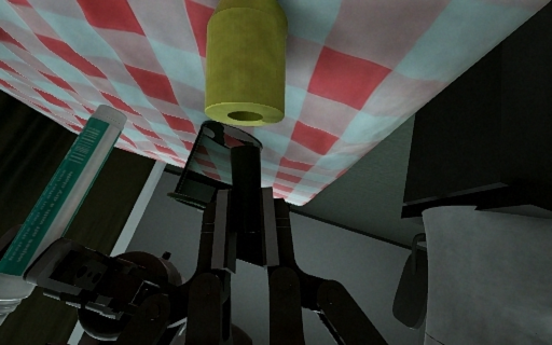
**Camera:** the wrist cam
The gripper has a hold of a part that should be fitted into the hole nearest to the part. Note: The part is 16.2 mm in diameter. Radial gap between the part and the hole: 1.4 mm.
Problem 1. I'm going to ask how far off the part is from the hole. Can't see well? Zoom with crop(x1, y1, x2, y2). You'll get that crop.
crop(170, 90, 340, 260)
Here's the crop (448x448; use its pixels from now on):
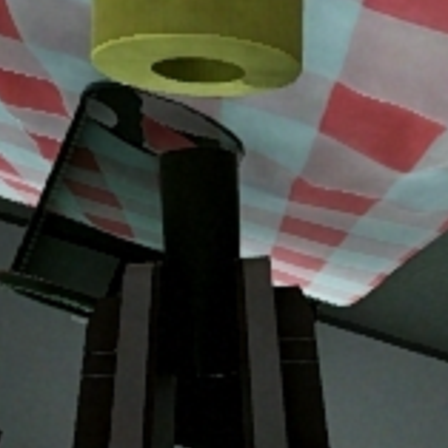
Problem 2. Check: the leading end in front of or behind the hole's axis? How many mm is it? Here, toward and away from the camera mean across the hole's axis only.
0 mm
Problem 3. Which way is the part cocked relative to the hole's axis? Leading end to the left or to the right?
left
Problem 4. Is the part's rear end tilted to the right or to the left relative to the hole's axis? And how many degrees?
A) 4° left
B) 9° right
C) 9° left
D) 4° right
D
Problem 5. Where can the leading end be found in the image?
[198, 155]
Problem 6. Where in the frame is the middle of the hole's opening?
[198, 71]
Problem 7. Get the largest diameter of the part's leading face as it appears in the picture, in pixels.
81
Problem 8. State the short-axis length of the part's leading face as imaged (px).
16
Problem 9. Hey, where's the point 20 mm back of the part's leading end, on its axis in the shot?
[202, 253]
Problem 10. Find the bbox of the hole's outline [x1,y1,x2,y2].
[151, 57, 245, 83]
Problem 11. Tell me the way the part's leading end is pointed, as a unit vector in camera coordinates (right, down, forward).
[-0.05, -0.99, 0.09]
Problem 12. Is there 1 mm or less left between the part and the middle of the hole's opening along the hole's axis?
no
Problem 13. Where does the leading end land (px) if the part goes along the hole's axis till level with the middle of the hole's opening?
[200, 71]
